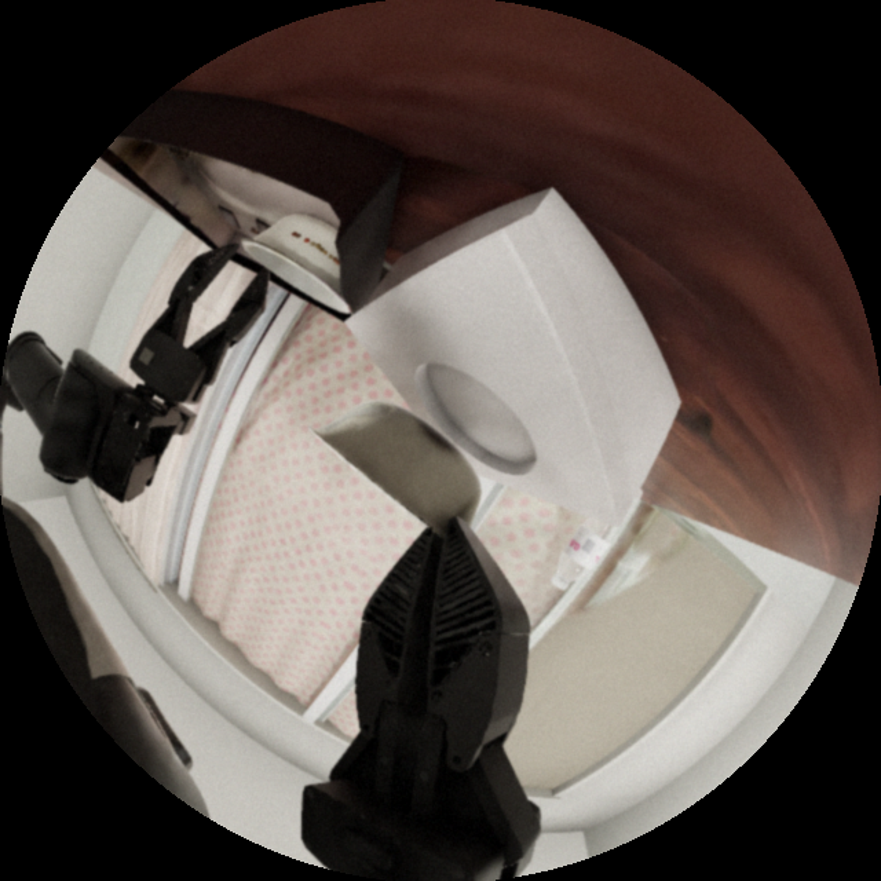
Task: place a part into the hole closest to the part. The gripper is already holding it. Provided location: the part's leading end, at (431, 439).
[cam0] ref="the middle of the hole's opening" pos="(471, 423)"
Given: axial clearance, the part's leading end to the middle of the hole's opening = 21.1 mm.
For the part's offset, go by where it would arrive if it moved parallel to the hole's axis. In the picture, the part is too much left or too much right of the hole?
Too much left
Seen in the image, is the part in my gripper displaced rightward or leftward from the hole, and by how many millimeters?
Leftward, 10.6 mm
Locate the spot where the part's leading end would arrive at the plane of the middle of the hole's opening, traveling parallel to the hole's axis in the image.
(454, 414)
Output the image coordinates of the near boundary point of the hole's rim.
(499, 397)
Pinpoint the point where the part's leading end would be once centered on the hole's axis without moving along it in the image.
(447, 450)
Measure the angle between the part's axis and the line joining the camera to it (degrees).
76°
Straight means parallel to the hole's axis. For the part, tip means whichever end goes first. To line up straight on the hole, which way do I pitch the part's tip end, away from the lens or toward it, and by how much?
Away from the lens, 2°
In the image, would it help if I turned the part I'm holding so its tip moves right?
Yes
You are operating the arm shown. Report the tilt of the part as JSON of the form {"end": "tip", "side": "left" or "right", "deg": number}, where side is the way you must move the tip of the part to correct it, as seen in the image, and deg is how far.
{"end": "tip", "side": "right", "deg": 4}
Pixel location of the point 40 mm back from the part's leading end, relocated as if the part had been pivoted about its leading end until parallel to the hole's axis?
(382, 491)
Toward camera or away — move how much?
6.5 mm toward the camera.
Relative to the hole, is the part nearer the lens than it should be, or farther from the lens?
Farther
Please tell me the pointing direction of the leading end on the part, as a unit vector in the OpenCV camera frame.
[0.61, -0.75, 0.26]
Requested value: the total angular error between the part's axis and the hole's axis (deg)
4°
